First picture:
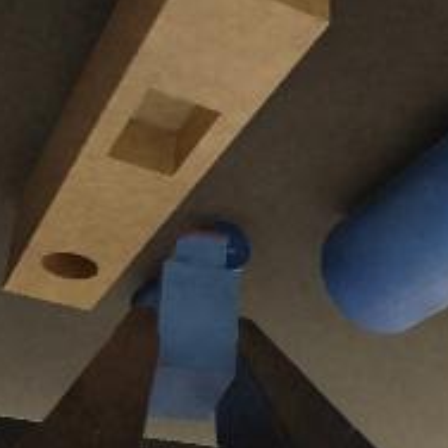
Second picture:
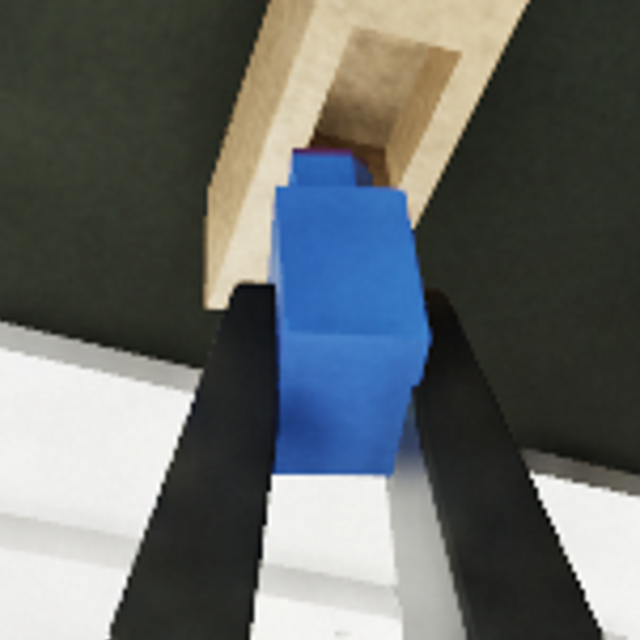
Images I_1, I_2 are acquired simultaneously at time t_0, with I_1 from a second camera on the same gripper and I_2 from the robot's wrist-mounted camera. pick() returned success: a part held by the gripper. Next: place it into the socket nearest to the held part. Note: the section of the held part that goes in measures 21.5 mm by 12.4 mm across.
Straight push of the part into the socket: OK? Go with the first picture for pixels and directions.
No. Tilt the part's rear end 3.2° away from the camera, pivoting on its leading end. Roll it 13.2° clockwise, as seen from its rear end. Move the part 7.9 mm left and 4.0 mm towards the camera. Then guide it straight in.
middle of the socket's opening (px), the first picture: [161, 135]
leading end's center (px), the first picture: [194, 255]
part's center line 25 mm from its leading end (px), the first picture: [184, 386]
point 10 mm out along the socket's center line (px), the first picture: [156, 181]
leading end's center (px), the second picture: [322, 209]
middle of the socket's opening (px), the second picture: [375, 117]
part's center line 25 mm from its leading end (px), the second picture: [340, 395]
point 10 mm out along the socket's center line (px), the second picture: [384, 166]
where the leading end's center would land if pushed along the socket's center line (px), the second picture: [310, 93]
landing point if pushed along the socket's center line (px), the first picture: [202, 152]
